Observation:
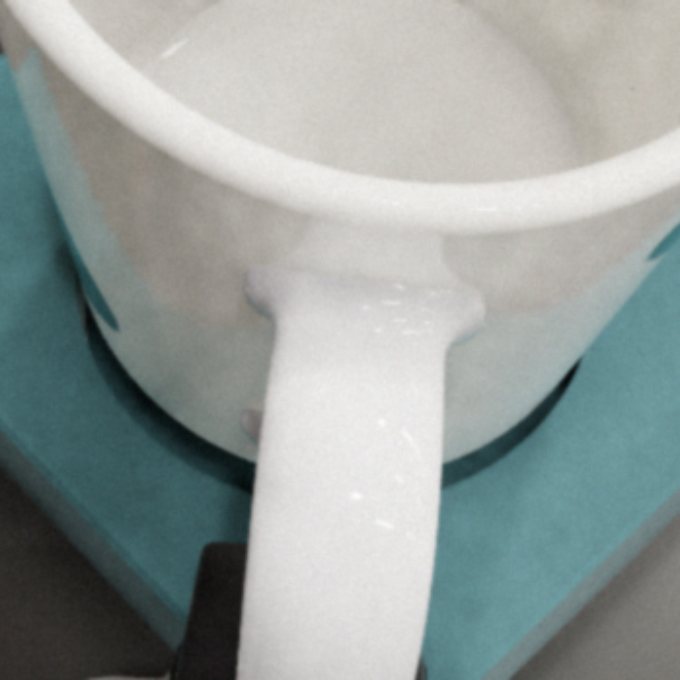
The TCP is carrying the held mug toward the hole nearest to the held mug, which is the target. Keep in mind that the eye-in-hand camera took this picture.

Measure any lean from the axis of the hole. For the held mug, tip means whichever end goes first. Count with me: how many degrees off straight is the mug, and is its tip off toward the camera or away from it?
10 degrees, away from the camera.
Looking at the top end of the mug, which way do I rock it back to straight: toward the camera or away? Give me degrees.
Away from the camera, 10°
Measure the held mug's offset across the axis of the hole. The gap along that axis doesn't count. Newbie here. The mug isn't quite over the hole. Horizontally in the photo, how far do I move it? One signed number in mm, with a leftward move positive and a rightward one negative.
+0.9 mm
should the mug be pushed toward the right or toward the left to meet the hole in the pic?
toward the left
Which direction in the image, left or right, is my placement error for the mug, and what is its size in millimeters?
Right, 0.9 mm
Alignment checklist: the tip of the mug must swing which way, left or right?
right
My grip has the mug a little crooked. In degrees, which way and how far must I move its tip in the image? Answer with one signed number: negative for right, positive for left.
-3°
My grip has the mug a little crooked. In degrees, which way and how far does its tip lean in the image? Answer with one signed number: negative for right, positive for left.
3°
